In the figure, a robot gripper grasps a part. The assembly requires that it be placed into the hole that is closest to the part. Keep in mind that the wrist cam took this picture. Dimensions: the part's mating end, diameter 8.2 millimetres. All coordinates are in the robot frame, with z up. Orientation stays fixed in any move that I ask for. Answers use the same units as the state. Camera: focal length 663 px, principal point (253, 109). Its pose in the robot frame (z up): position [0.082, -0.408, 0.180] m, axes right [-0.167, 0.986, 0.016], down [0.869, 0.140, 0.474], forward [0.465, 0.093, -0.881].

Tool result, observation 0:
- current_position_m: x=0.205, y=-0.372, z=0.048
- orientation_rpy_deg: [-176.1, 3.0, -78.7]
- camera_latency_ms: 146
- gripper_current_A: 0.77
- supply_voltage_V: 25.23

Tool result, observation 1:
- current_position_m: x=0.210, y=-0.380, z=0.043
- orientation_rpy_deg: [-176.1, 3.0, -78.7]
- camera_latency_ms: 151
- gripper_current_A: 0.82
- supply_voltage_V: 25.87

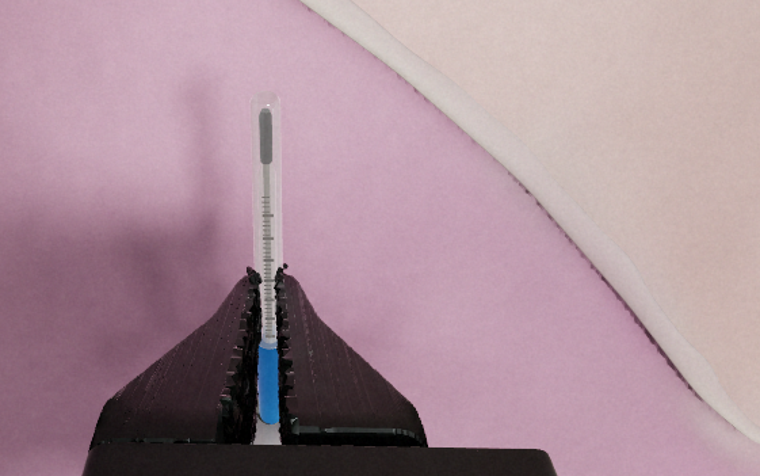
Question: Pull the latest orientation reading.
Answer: [-176.1, 3.0, -78.7]
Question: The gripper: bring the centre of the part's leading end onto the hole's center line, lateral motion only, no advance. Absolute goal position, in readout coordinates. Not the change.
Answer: x=0.210, y=-0.380, z=0.041
